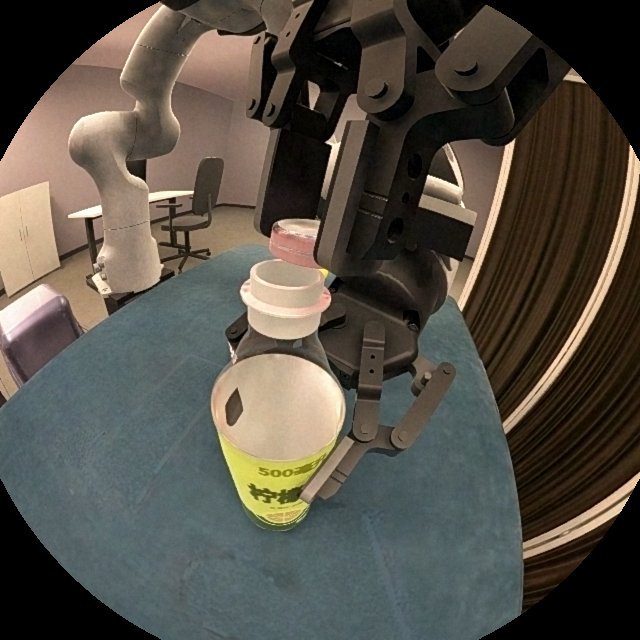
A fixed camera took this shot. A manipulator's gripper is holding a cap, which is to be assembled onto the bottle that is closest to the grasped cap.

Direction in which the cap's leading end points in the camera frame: [-0.16, 0.82, 0.54]
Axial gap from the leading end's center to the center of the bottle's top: 7 mm
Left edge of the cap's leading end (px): (269, 247)
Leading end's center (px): (313, 252)
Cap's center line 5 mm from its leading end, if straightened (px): (315, 237)
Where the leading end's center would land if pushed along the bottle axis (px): (310, 273)
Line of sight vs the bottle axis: 68°
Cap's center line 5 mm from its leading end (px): (315, 237)
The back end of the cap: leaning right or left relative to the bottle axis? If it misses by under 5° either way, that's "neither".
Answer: neither
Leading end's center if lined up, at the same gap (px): (290, 250)
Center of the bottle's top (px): (287, 271)
